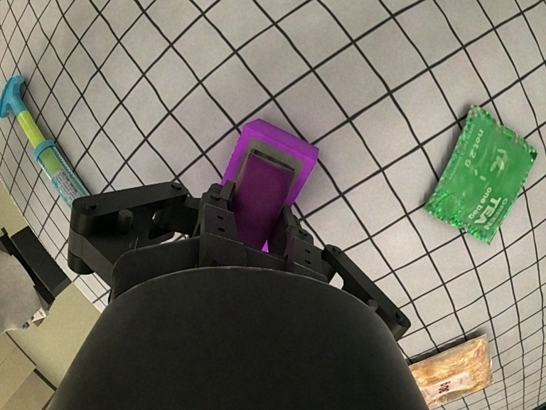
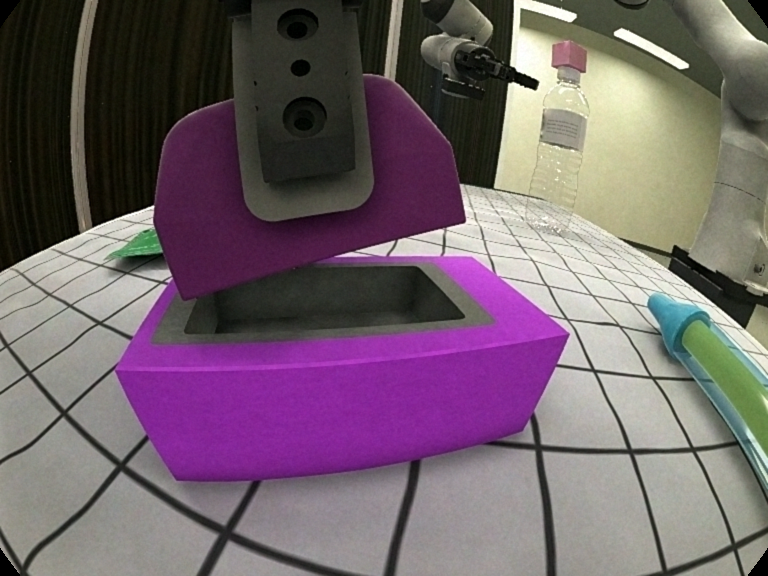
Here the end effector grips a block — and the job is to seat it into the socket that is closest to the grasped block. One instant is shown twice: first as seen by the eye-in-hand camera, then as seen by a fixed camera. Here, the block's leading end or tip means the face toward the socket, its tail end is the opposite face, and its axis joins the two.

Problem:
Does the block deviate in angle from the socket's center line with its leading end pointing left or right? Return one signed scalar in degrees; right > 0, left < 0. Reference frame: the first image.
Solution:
-16

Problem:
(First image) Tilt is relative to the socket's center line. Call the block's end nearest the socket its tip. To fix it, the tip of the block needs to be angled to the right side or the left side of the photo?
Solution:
It needs to be angled to the right side.

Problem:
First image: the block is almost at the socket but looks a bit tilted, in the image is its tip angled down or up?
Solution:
its tip is angled down.

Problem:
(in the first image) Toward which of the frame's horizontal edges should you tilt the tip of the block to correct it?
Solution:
Toward the top edge

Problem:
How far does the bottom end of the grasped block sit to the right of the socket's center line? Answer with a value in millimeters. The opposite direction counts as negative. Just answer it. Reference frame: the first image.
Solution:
0.5

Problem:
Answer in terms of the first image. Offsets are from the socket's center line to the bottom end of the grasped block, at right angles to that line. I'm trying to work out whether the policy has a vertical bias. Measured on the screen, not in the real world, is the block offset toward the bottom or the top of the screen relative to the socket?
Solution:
Top

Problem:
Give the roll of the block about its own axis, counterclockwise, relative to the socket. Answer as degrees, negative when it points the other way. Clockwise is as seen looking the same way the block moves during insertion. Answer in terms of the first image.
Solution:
1
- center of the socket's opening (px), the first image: (255, 197)
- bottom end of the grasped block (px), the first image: (251, 203)
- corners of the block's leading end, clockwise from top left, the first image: (248, 151), (292, 170), (254, 250), (213, 234)
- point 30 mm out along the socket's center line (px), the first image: (243, 215)
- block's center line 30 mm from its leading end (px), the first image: (252, 216)
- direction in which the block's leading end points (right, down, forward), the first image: [-0.09, -0.25, 0.96]
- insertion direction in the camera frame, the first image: [0.19, -0.39, 0.90]
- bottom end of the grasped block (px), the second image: (320, 247)
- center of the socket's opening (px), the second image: (323, 292)
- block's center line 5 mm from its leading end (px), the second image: (315, 227)
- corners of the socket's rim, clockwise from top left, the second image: (211, 271), (419, 265), (468, 318), (180, 334)
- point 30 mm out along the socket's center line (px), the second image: (327, 171)
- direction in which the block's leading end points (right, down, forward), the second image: [0.21, 0.92, 0.32]
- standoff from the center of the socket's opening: 11.9 mm
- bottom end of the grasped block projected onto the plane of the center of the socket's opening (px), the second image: (319, 292)
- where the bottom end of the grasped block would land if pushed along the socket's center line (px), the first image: (256, 196)

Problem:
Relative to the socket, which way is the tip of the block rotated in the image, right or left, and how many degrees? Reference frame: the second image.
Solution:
Right, 16 degrees

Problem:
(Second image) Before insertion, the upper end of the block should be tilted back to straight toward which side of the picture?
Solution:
Right
